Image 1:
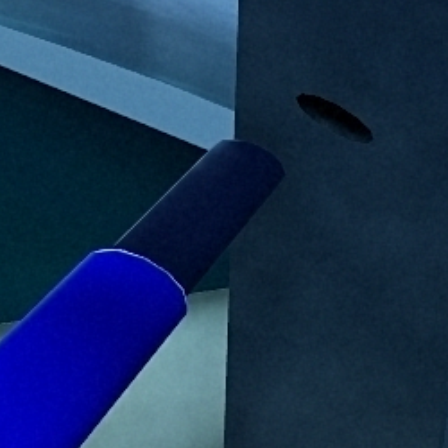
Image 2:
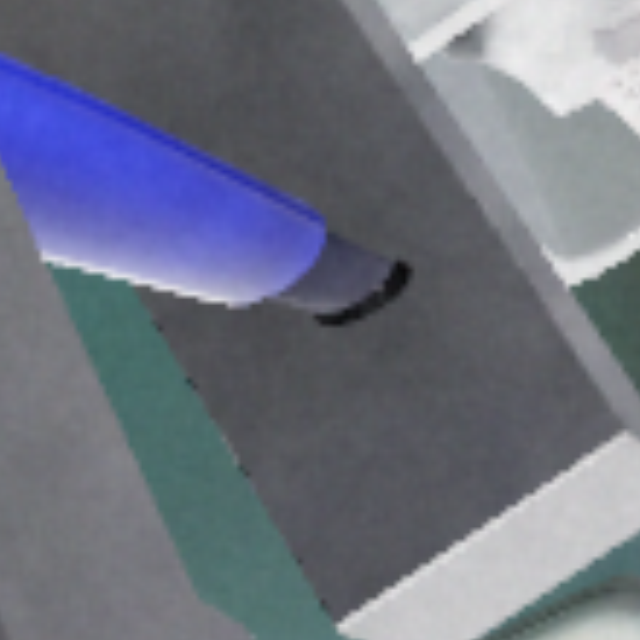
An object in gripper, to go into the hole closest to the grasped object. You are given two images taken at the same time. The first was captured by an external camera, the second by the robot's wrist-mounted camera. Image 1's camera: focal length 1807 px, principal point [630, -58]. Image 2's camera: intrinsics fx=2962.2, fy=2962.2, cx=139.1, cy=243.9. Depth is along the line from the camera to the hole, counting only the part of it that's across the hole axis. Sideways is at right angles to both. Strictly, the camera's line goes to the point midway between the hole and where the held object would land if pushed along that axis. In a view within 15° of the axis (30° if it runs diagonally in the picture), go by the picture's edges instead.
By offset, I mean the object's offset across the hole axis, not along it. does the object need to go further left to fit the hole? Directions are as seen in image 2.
yes
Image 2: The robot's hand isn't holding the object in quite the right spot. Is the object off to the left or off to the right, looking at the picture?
It's off to the right.
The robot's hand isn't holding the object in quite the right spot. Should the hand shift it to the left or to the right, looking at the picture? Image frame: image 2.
It should shift it to the left.
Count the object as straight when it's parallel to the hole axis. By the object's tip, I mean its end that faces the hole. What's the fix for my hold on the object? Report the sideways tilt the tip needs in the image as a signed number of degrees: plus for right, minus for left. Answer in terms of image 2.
-2°
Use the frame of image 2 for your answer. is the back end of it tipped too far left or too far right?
left
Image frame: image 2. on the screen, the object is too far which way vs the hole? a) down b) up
a
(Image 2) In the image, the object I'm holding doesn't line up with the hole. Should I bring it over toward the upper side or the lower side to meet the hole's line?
upper
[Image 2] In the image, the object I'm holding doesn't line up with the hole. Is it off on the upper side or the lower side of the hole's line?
lower
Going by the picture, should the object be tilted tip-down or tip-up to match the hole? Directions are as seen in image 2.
tip-down
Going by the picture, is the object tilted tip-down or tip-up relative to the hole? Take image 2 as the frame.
tip-up
